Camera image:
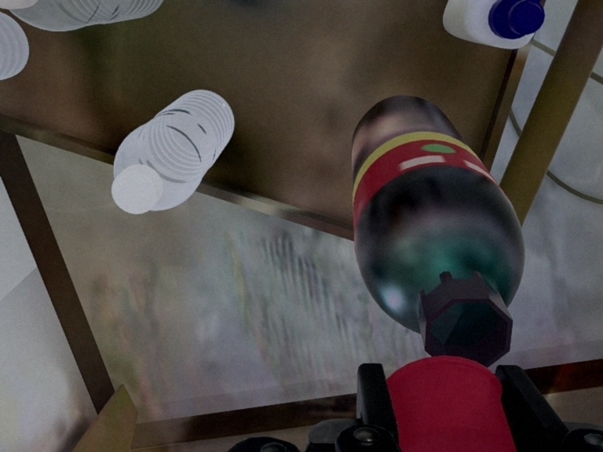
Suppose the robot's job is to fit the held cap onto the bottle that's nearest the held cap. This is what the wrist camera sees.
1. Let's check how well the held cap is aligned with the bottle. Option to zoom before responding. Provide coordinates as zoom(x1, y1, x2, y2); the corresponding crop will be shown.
zoom(270, 152, 570, 452)
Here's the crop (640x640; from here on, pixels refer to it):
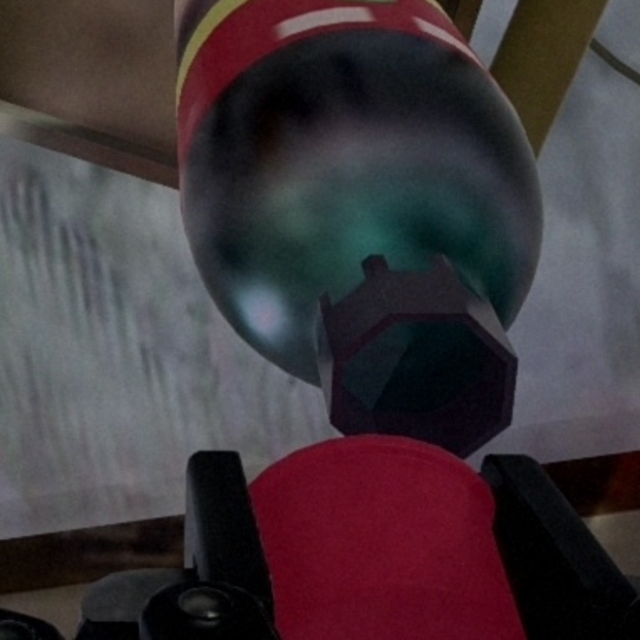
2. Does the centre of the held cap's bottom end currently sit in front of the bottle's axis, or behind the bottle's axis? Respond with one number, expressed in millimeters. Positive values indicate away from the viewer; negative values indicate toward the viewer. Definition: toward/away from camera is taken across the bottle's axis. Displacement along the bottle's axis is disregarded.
4
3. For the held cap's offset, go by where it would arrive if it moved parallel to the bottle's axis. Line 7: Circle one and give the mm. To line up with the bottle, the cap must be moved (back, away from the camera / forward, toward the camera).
Forward, toward the camera, 4 mm
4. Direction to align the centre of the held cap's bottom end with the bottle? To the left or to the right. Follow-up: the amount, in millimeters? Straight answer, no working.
12 mm right
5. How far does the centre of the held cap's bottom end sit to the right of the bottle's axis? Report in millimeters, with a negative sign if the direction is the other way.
-12
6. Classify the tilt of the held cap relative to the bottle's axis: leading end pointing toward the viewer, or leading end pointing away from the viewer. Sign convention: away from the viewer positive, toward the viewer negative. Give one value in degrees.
-9
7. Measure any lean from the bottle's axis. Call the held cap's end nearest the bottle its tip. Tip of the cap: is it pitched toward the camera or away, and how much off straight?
Toward, 9°
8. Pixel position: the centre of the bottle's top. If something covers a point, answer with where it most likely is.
[421, 392]
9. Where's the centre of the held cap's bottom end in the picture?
[361, 532]
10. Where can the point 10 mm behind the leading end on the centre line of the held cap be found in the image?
[374, 597]
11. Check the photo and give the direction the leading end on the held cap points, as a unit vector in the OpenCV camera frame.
[0.04, -0.51, 0.86]
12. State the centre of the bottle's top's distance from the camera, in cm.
18.3 cm
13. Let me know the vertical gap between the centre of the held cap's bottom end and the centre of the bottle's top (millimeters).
20
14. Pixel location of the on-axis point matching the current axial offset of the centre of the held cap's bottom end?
[454, 480]
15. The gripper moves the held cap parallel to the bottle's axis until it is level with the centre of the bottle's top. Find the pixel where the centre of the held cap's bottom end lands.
[339, 441]
